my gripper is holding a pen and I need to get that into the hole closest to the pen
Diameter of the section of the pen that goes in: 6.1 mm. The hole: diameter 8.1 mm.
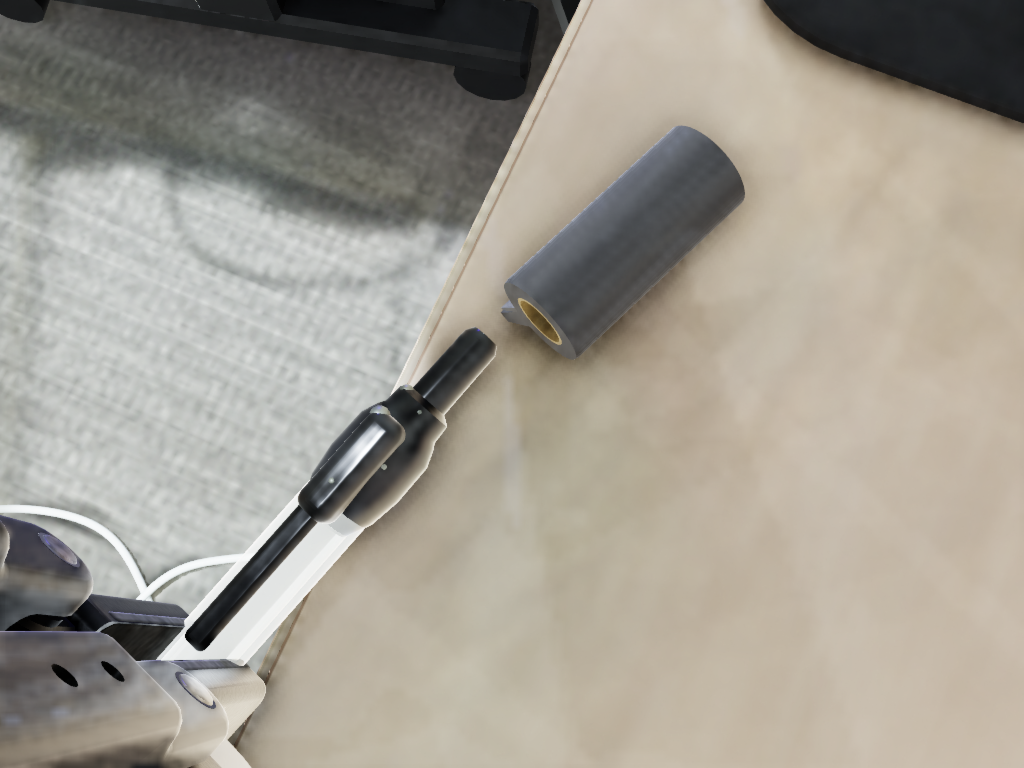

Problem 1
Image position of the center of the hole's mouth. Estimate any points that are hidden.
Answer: (539, 321)
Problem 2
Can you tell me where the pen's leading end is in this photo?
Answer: (486, 335)
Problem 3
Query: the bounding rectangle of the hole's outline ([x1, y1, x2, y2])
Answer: [520, 300, 559, 342]
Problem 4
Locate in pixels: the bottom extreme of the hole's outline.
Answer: (558, 342)
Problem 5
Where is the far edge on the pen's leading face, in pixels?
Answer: (485, 336)
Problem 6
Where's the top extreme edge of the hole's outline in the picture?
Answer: (520, 301)
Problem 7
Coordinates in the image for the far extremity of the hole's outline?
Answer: (535, 325)
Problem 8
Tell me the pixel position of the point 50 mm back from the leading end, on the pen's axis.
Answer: (260, 591)
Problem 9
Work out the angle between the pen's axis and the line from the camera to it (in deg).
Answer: 86°
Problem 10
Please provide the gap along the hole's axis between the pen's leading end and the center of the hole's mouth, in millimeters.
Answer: 6.8 mm
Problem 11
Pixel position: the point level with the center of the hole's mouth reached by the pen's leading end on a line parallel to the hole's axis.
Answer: (519, 305)
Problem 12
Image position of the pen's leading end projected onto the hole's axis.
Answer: (506, 352)
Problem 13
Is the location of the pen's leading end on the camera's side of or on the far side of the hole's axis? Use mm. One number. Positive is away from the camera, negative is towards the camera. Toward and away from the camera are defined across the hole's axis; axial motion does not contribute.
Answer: 2.3
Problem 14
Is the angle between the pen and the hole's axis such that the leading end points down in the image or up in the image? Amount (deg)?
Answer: Up, 6°
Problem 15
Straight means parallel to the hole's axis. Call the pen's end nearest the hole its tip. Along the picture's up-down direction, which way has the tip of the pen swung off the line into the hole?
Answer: Upward
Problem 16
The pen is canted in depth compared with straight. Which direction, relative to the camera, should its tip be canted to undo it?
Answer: Away from the camera
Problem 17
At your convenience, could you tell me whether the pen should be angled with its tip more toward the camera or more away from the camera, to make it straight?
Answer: Away
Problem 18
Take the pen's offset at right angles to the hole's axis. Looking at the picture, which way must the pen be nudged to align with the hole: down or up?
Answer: Down
